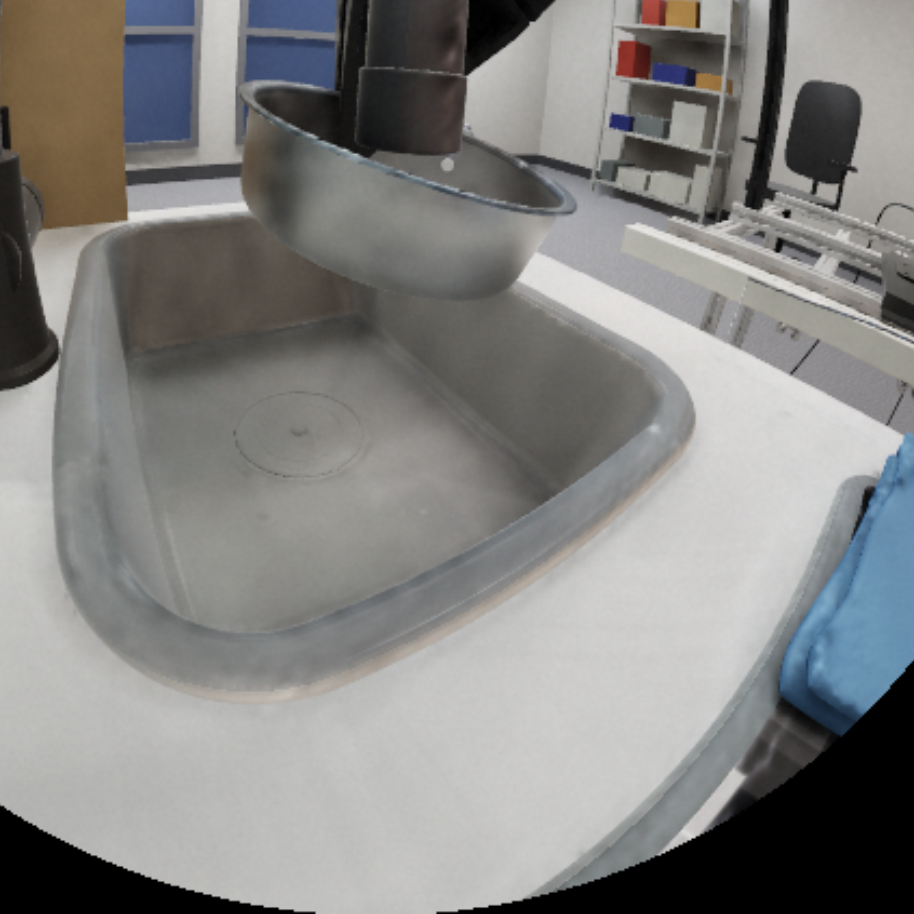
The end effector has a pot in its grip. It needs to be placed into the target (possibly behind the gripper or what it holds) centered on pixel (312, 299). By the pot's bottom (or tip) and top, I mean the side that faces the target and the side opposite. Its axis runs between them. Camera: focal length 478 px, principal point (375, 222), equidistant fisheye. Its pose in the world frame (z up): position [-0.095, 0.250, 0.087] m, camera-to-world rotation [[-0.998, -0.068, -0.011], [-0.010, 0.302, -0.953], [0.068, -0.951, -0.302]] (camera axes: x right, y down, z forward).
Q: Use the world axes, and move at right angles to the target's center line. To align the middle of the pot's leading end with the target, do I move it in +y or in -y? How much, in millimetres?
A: -y, 20.2 mm

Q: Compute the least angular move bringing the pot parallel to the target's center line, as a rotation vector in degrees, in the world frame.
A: [3, 14, 0]

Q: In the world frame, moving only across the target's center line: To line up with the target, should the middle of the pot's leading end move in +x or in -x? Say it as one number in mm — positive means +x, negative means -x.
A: 22.6

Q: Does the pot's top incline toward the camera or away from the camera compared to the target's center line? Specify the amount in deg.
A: Toward, 4.4°

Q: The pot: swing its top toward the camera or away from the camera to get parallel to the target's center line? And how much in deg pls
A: Away, 4.4°

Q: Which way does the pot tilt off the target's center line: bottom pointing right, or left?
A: Left

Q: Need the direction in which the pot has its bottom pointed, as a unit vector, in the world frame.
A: [0.25, -0.06, -0.97]

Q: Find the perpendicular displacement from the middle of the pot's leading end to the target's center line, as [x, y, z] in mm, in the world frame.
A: [22.6, -20.2, 0.0]

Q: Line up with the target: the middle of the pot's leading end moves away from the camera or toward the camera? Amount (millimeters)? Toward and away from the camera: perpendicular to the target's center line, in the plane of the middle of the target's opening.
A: Away, 21.4 mm

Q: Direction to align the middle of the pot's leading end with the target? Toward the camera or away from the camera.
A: Away
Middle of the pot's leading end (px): (380, 225)
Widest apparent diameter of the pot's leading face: 281 px
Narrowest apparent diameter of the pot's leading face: 104 px
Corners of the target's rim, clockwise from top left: (95, 228), (362, 203), (696, 389), (127, 672)
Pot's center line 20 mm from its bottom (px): (402, 164)
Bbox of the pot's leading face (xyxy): [243, 170, 509, 306]
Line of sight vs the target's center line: 62.8°
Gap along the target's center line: 37.4 mm
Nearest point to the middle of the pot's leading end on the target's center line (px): (315, 202)
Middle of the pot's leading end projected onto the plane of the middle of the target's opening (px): (372, 332)
